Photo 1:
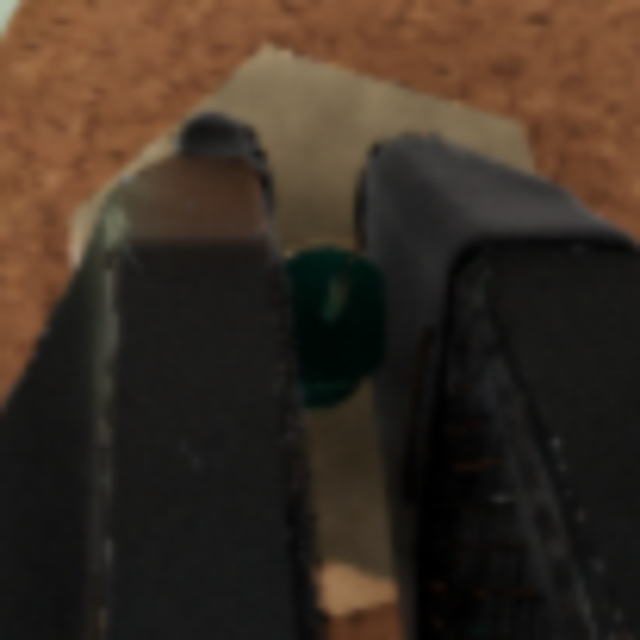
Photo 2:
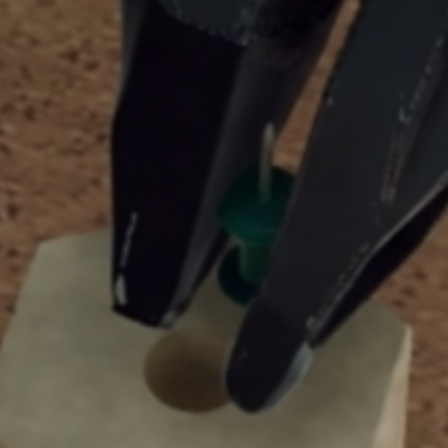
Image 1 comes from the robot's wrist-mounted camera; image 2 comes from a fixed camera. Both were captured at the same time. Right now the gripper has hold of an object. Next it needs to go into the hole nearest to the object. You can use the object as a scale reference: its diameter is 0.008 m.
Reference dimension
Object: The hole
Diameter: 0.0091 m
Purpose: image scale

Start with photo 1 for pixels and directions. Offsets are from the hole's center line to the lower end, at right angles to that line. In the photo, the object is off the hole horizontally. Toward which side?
The left side

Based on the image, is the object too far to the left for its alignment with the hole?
Yes

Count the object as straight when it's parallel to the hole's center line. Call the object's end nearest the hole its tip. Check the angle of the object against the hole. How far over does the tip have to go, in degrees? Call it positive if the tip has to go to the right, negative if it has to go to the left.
-2°

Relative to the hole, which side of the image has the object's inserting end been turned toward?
Right

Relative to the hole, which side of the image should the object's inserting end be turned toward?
Left

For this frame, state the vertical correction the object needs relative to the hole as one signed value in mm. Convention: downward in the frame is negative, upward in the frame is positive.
+5.6 mm

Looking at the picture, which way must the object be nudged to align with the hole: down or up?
Up
